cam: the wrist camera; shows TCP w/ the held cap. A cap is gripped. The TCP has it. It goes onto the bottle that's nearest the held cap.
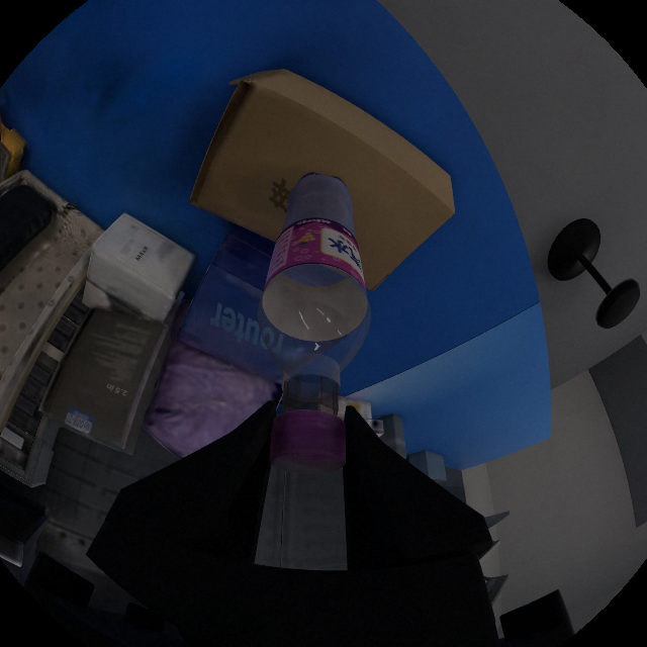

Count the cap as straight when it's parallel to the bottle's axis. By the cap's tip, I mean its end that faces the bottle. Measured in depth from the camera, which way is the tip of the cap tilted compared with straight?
Away from the camera

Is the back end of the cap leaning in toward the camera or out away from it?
toward
